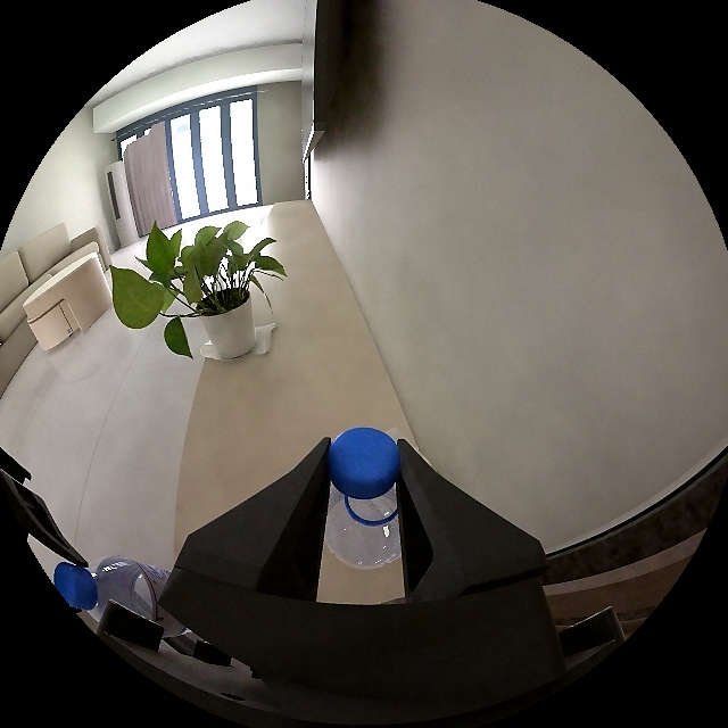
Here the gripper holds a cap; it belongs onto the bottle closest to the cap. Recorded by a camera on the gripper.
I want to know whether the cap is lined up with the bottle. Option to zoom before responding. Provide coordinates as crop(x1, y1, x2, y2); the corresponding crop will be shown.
crop(310, 400, 450, 540)
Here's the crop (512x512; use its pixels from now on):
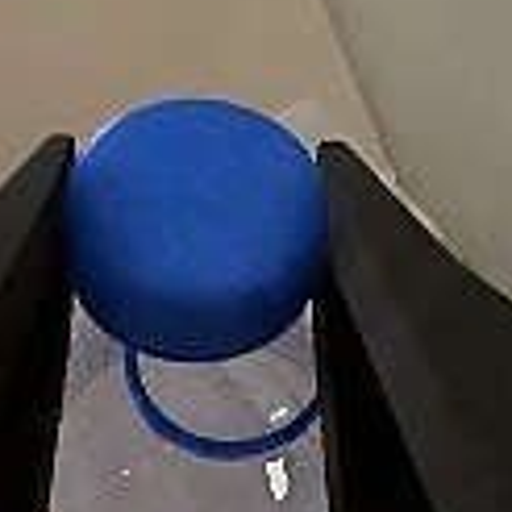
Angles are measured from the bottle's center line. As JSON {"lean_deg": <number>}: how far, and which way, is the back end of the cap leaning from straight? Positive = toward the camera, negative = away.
{"lean_deg": -9}
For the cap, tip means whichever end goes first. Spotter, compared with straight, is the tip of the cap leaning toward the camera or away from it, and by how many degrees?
Toward the camera, 9°
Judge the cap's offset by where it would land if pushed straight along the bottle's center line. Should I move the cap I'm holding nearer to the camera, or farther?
I should move it nearer.
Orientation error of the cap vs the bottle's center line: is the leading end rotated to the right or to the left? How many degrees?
1° right
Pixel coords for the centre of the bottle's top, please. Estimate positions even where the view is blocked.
(236, 329)
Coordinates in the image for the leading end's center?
(193, 254)
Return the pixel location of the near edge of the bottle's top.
(224, 422)
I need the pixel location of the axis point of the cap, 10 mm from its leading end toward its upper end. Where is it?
(195, 205)
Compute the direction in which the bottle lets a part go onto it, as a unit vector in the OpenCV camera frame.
[-0.03, 0.73, 0.68]
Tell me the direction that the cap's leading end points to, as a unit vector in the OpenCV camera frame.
[-0.03, 0.83, 0.56]
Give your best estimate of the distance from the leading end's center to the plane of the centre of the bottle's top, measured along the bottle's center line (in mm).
15.1
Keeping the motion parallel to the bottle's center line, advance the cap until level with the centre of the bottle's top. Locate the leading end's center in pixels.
(190, 299)
